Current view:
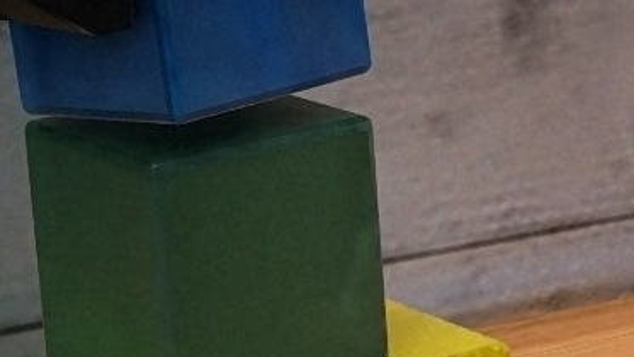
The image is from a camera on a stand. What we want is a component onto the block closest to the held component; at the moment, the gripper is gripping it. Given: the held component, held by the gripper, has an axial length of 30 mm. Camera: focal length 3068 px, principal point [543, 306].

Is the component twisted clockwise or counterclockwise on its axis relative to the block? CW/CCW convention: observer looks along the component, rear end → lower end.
counterclockwise
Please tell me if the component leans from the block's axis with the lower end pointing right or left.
right
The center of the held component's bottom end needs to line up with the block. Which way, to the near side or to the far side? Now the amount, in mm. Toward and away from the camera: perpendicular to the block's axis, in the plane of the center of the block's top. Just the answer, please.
0 mm
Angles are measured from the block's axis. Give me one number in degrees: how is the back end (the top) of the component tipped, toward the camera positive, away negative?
-5°
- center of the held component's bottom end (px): [198, 94]
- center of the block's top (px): [196, 117]
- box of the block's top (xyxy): [18, 74, 377, 166]
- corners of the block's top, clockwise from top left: [18, 119], [237, 74], [377, 115], [150, 166]
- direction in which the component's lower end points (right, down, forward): [0.12, 0.96, 0.23]
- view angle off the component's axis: 81°
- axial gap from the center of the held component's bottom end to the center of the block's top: 3 mm
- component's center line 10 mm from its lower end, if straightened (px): [191, 7]
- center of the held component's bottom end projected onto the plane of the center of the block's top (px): [200, 117]
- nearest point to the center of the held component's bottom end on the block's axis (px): [194, 94]
